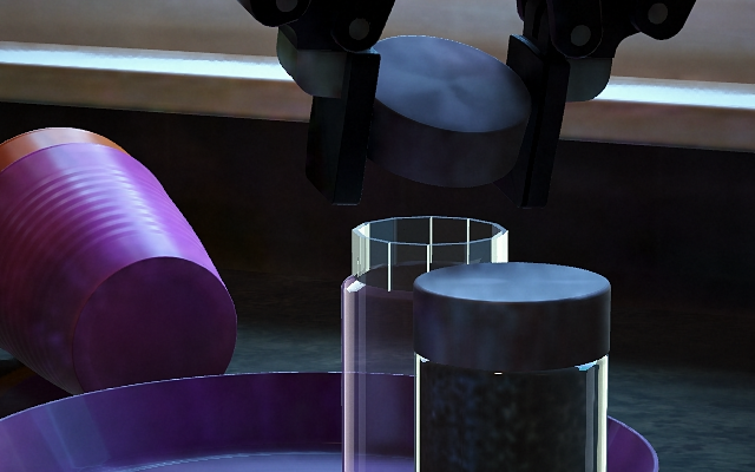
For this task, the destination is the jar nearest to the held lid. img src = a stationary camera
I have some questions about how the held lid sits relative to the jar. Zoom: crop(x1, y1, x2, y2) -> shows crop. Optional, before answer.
crop(260, 30, 520, 290)
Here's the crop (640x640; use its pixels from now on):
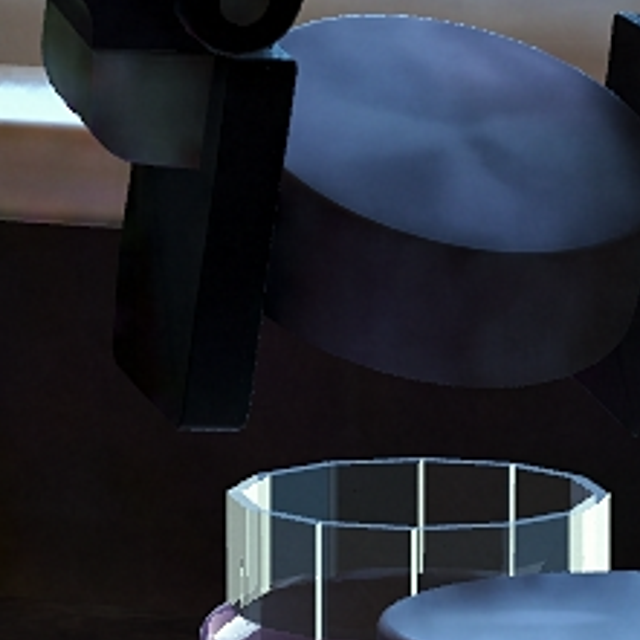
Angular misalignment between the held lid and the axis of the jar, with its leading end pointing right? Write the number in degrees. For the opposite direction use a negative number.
-13
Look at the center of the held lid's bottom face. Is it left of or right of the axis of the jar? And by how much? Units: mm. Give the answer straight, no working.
0 mm
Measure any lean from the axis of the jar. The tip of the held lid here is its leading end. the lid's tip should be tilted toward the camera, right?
yes
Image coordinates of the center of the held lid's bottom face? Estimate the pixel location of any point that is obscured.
[417, 261]
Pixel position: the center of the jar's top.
[418, 492]
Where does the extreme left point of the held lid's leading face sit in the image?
[201, 218]
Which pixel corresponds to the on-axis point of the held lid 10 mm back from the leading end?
[441, 174]
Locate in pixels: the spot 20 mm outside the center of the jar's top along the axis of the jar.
[418, 289]
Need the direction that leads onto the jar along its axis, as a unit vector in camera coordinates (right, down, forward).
[0.00, 0.98, 0.19]
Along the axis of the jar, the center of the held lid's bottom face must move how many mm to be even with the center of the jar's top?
23 mm
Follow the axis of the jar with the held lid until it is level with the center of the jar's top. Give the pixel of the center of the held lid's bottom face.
[417, 492]
